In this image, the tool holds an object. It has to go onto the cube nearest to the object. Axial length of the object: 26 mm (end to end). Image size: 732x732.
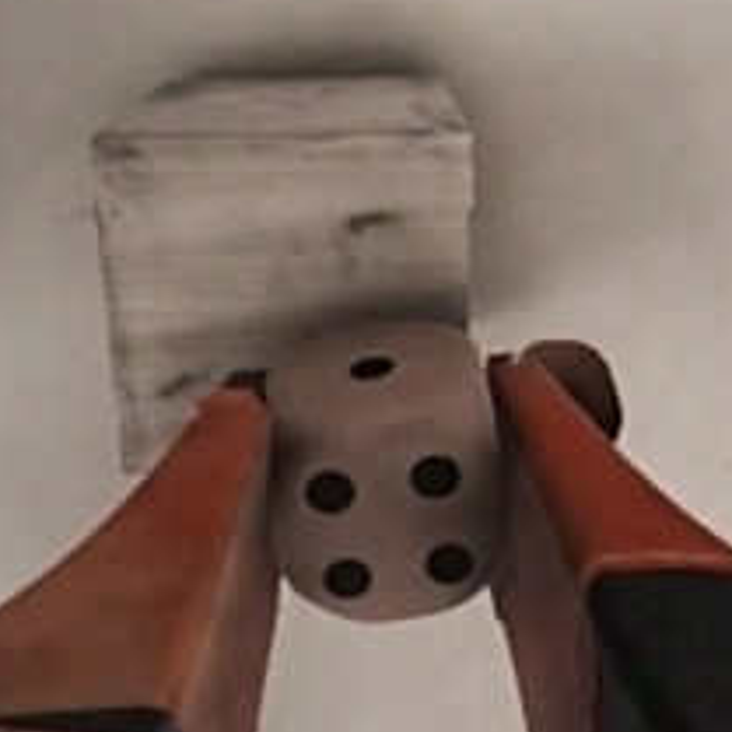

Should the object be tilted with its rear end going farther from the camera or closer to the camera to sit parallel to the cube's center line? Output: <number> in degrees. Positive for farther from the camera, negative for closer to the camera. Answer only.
-2
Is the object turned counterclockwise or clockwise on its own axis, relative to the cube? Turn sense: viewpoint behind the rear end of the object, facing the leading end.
counterclockwise
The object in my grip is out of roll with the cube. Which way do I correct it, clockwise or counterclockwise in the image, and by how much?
Clockwise, by 8°.
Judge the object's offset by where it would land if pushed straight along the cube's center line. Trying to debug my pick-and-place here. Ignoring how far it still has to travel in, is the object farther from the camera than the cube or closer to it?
Farther
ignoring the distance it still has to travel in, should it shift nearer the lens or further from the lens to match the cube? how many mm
nearer the lens, 13.1 mm
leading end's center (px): (385, 408)
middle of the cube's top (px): (288, 312)
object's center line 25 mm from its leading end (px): (390, 522)
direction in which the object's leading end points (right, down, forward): [-0.04, -0.33, 0.94]
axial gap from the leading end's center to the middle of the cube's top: 0.8 mm
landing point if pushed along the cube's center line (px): (385, 405)
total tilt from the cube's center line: 2°
